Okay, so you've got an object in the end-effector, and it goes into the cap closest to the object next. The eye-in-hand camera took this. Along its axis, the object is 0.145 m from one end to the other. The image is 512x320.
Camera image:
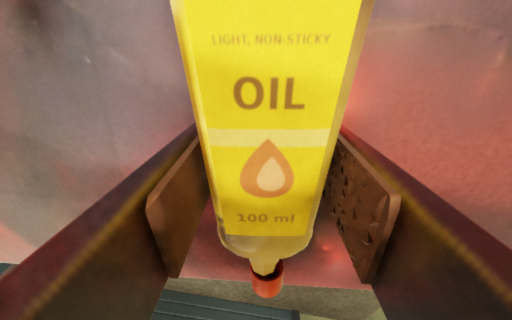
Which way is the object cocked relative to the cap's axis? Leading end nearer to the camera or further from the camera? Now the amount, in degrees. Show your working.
If it were straight, the object would be seen about 32° from end-on
It's seen about 25° from end-on
Its back end leans 32 - 25 = 7° nearer to the camera, so its leading end points further from the camera
Answer: further, 7°
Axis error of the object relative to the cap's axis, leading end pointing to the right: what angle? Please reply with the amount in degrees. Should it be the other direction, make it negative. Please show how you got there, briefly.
Leading end at (263, 261)
50 mm back along its center line: (264, 209)
If it were straight, that would be at (263, 199)
The difference has a component of 1.5 px to the right
At about 2.17 px/mm, that's 1.5 / 2.17 = 0.7 mm
Its back end leans asin(0.7 / 50) = 1° that way, so its leading end points to the left
Answer: -1
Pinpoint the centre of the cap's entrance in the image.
(266, 264)
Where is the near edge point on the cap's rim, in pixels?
(266, 279)
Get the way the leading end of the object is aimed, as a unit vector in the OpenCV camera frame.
[0.01, 0.77, 0.63]
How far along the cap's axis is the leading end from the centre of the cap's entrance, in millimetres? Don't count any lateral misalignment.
2.7 mm
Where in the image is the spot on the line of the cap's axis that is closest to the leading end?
(266, 262)
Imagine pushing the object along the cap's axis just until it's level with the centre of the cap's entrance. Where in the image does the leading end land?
(263, 264)
